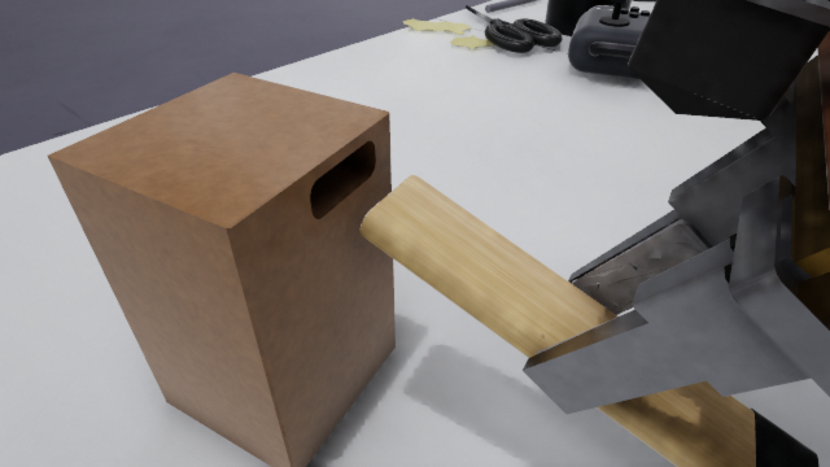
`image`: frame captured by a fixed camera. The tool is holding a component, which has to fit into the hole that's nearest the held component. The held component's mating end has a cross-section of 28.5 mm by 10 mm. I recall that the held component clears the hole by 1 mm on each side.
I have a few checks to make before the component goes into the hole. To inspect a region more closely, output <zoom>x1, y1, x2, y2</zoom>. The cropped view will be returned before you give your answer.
<zoom>190, 37, 620, 467</zoom>
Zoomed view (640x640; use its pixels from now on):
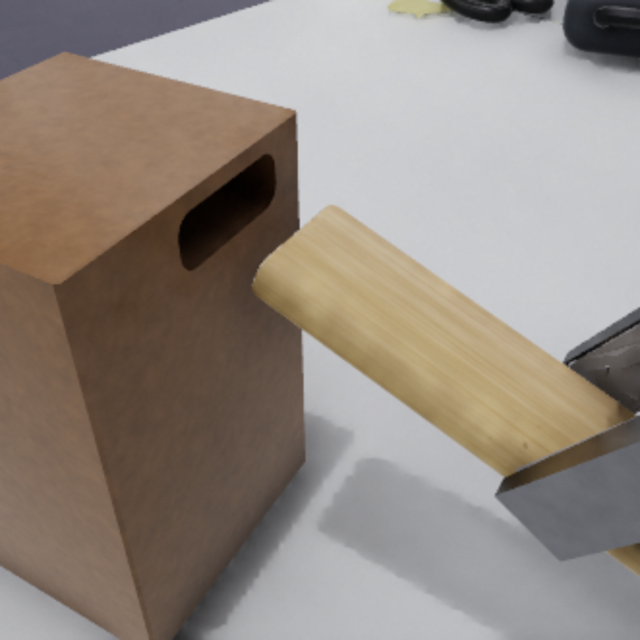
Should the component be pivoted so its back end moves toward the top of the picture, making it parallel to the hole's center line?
Yes
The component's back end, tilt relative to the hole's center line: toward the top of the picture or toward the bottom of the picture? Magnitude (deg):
17° down
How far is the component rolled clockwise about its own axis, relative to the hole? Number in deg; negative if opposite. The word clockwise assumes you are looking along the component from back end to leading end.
+2
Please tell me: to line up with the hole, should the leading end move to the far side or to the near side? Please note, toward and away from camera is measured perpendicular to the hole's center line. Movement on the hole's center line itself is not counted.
Near side
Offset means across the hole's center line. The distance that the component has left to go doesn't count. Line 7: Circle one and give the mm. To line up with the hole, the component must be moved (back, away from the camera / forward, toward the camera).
Forward, toward the camera, 13.3 mm
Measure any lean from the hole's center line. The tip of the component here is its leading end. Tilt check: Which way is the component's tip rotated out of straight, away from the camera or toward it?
The tip is rotated 13° toward the camera.
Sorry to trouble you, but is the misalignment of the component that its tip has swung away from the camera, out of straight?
No
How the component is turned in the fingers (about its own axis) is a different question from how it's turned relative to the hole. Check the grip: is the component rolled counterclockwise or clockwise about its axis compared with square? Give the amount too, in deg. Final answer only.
2° clockwise
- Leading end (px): (291, 243)
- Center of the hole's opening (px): (231, 209)
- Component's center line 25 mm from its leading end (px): (394, 317)
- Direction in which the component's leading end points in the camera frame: [-0.80, -0.58, 0.14]
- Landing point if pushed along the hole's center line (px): (260, 233)
